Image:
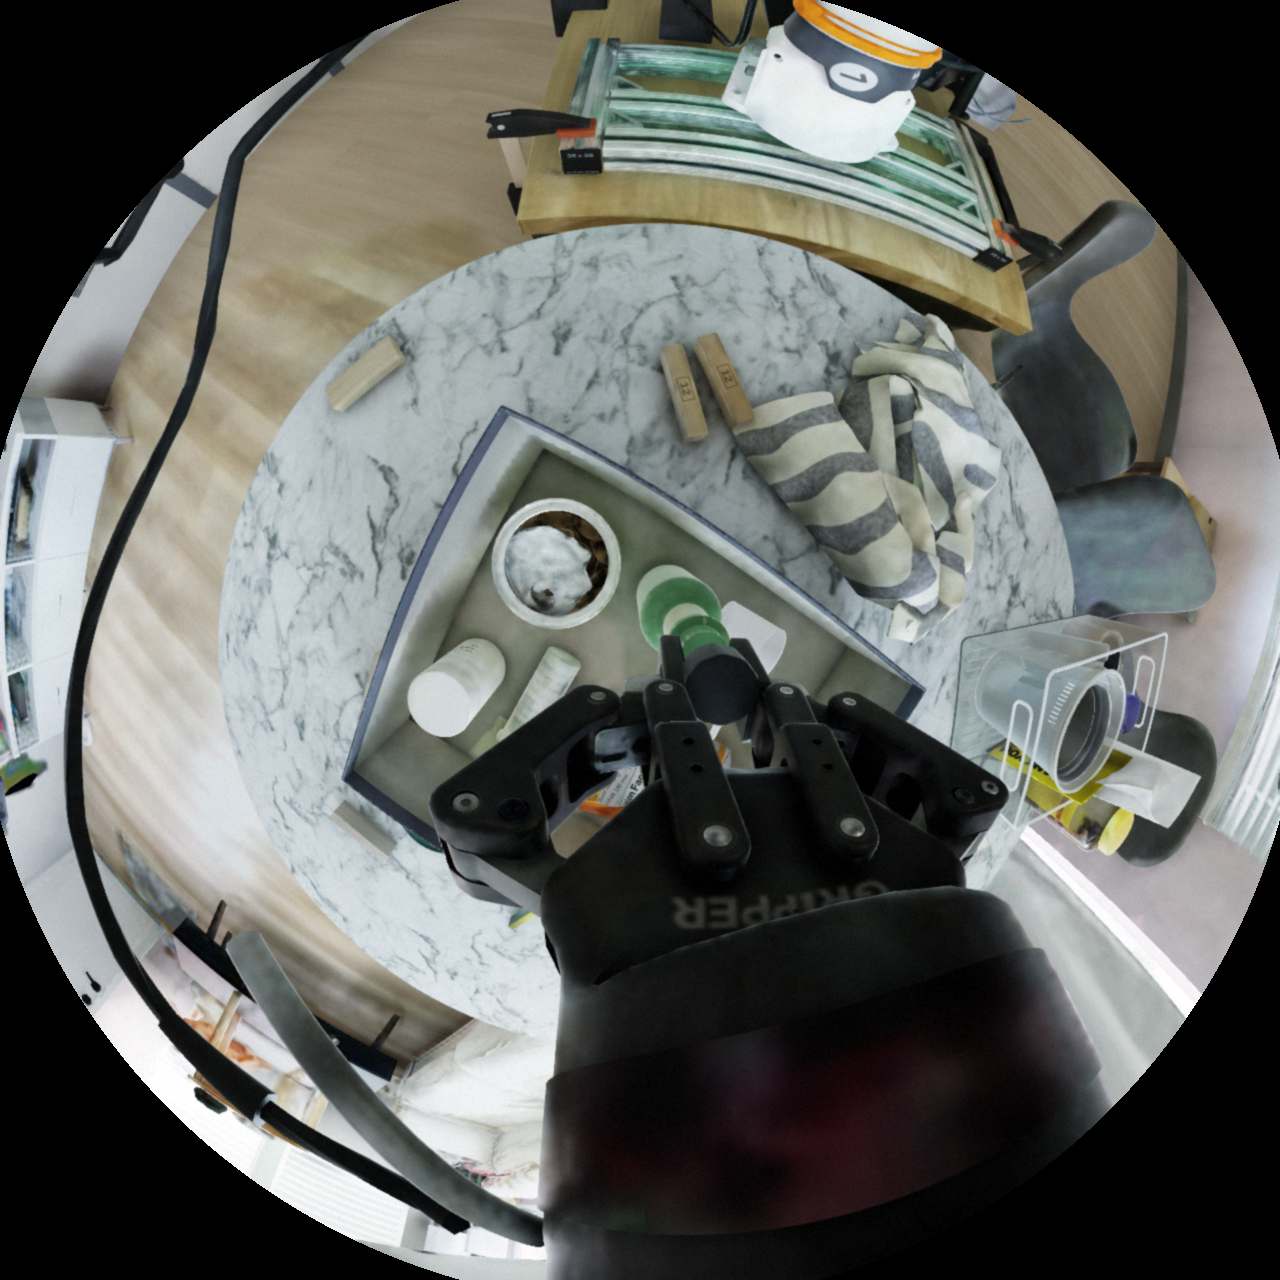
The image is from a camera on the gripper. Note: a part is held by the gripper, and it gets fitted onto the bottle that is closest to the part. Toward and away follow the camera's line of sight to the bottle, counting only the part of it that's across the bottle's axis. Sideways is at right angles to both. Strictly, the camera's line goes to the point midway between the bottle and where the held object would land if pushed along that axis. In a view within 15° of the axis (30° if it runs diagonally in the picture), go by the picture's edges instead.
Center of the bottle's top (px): (705,656)
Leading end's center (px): (713,676)
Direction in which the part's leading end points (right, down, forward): [-0.01, -0.24, 0.97]
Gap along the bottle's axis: 37 mm
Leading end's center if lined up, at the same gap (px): (723,687)
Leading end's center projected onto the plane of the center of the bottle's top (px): (696,647)
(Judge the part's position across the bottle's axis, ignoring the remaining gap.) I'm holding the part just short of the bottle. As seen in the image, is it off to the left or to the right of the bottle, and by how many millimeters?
To the left, 1 mm
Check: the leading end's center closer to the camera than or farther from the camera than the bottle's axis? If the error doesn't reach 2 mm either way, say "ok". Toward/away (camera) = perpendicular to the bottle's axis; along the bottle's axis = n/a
Closer
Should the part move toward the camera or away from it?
away
